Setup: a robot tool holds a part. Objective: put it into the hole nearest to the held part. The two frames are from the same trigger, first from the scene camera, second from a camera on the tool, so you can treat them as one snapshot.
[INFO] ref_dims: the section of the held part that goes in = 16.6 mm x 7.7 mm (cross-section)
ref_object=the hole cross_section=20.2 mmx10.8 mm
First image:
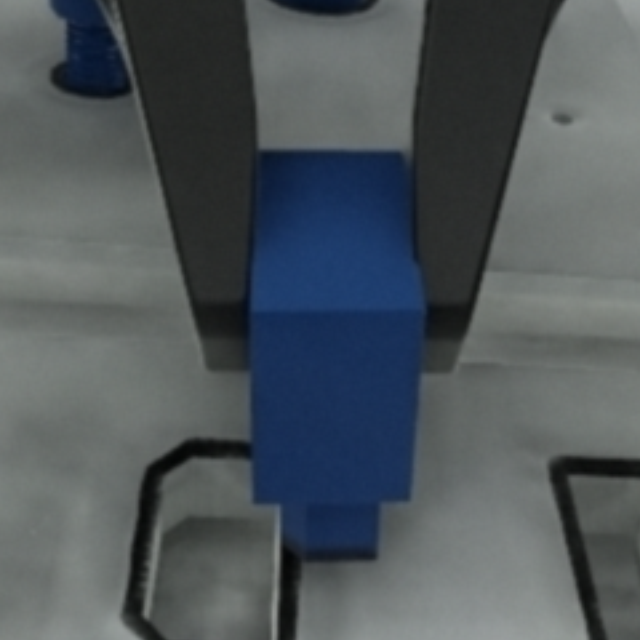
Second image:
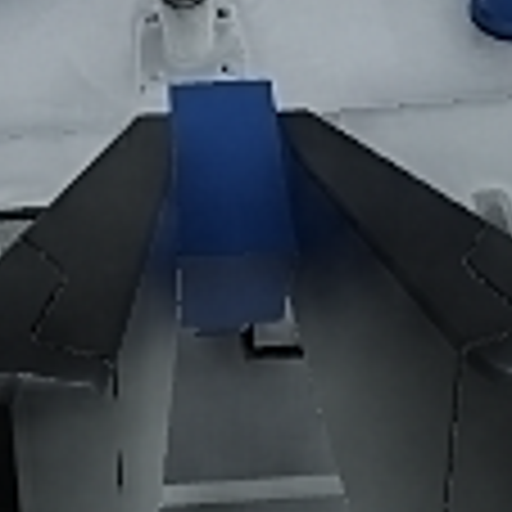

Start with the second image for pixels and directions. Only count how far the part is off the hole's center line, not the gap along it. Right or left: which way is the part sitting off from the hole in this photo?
left
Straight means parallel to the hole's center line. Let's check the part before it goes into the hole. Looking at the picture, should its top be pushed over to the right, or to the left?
Left
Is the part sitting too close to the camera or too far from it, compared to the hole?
Too close
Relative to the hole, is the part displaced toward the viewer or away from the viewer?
Toward the viewer
